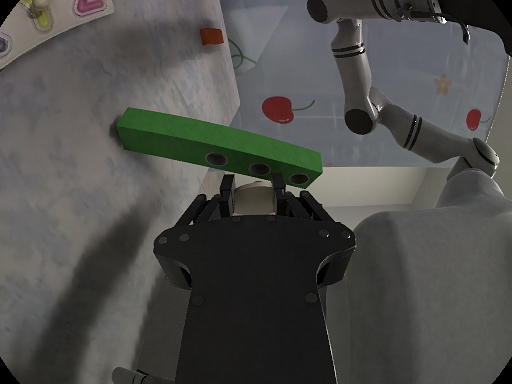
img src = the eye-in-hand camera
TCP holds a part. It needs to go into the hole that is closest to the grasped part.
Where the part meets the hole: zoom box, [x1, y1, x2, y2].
[200, 120, 300, 220]
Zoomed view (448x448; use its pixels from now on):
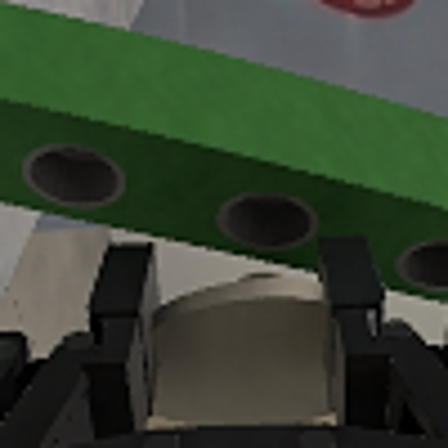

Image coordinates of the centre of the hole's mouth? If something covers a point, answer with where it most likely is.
[267, 222]

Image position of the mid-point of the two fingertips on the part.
[237, 297]

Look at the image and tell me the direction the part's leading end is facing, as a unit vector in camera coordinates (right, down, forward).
[-0.03, -0.88, 0.47]

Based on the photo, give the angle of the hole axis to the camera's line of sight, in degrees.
55°

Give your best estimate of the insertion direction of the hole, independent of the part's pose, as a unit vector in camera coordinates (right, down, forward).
[0.07, -0.88, 0.48]

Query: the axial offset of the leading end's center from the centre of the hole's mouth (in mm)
12 mm

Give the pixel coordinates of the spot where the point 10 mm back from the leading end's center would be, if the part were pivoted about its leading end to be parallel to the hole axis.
[258, 335]

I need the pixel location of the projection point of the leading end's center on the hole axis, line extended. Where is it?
[263, 282]

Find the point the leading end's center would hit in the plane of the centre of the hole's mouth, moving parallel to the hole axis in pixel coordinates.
[266, 222]

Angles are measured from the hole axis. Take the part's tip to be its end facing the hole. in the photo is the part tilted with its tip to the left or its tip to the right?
left

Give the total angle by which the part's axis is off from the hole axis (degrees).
6°
